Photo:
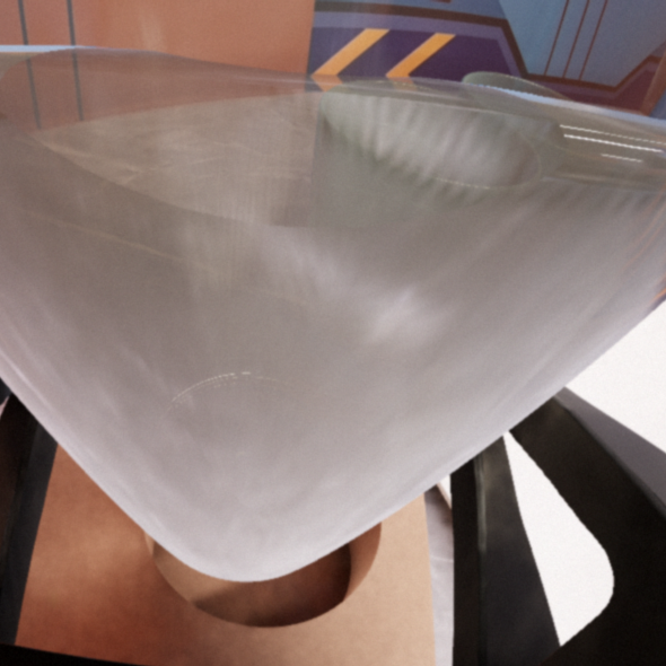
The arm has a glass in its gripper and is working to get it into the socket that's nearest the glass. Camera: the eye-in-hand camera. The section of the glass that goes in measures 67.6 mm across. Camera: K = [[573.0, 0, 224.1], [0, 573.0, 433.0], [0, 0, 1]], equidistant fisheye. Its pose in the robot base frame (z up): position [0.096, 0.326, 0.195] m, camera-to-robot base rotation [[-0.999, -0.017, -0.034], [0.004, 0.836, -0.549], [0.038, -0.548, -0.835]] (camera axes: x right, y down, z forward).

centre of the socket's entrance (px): (264, 509)
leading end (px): (245, 475)
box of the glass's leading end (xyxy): [137, 380, 351, 582]
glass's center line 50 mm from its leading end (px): (256, 387)
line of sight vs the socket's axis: 26°
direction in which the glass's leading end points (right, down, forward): [-0.01, 0.41, 0.91]
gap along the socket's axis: 9.9 mm
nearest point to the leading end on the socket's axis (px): (267, 493)
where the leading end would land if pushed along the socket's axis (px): (243, 491)
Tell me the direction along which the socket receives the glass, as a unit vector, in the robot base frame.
[0.00, 0.00, -1.00]
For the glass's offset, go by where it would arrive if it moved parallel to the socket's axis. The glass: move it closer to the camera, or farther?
Closer
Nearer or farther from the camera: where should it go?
nearer
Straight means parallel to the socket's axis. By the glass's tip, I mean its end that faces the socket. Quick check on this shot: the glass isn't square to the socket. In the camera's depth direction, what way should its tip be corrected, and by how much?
Toward the camera, 9°
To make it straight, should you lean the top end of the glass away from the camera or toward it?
away
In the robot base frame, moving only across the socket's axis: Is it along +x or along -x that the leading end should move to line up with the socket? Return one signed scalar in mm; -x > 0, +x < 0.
5.9
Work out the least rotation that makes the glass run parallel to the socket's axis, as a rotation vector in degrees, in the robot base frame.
[9, -2, 0]
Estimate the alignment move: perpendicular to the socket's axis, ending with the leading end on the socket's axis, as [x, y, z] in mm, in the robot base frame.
[-5.9, 5.6, 0.0]
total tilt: 9°
